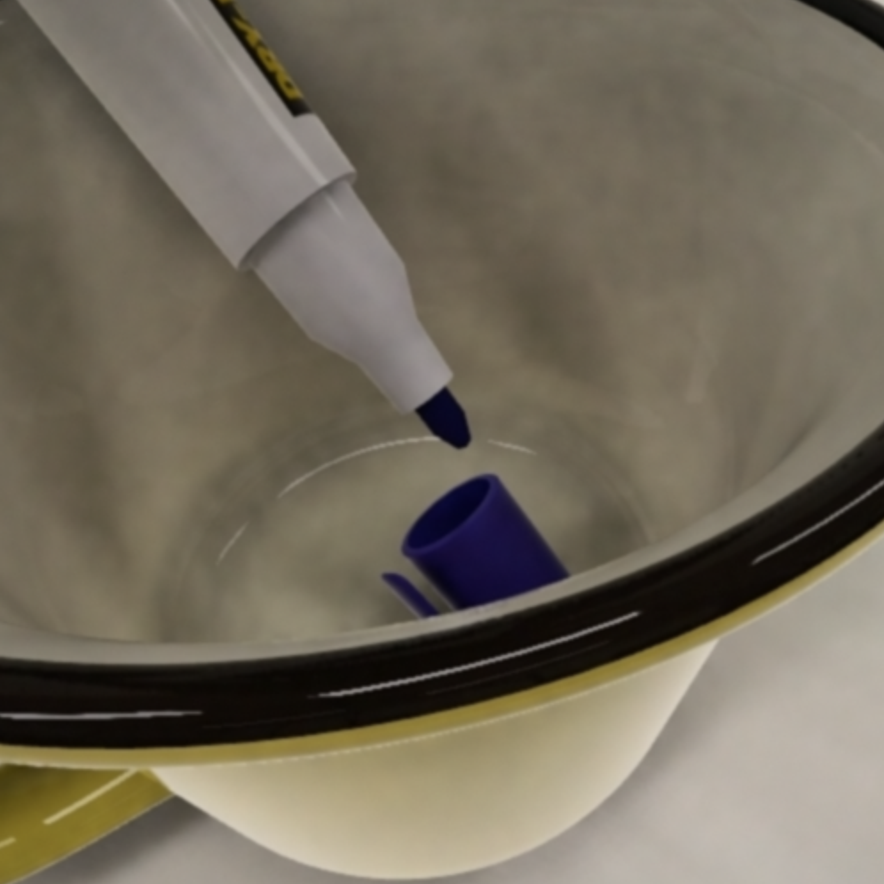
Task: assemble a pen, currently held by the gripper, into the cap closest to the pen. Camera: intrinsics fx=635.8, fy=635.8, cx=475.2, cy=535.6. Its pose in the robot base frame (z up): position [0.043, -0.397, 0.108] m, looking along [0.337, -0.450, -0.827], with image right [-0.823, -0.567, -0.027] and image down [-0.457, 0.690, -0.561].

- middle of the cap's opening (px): (448, 512)
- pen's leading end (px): (467, 447)
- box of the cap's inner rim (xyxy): [407, 478, 490, 548]
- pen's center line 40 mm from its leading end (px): (212, 111)
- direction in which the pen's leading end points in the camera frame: [0.58, 0.73, 0.36]
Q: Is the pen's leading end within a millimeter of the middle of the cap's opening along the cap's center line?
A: no
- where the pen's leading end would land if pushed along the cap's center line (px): (500, 490)
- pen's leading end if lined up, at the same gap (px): (415, 473)
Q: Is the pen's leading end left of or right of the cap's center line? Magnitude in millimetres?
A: right, 7 mm
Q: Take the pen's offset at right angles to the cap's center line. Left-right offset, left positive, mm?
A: -7 mm
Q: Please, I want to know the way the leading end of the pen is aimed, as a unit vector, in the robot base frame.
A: [-0.69, 0.01, -0.72]
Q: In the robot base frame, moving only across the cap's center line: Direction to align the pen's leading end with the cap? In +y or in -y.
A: +y
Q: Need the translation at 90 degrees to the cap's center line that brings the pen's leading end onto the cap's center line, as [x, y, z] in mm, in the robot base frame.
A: [6.1, 2.8, -5.8]
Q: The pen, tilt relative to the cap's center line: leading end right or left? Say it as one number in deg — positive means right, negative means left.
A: -0.4
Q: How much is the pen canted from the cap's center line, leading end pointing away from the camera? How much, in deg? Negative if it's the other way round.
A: -0.6
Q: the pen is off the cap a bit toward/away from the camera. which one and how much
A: toward, 6 mm
